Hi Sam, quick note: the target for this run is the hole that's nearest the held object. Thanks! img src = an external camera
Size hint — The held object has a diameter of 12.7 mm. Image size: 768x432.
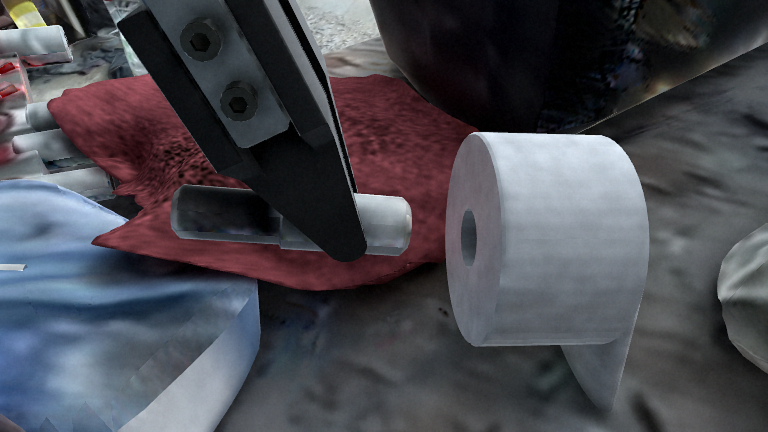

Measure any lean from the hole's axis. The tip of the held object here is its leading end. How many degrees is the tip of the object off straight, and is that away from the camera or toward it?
3°, away from the camera

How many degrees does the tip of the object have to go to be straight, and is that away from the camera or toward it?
3°, toward the camera

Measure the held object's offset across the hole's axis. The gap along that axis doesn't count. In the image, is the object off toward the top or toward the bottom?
Top

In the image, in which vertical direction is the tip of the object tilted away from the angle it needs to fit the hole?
Down

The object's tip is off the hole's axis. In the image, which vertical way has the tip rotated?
Down

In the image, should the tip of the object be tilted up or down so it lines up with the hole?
up

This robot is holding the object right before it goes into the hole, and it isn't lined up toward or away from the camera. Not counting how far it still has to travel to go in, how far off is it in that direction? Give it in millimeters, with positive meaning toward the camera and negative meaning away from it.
+2.3 mm

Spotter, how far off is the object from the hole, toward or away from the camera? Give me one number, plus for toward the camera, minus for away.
+2.3 mm

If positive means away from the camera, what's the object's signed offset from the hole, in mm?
-2.3 mm
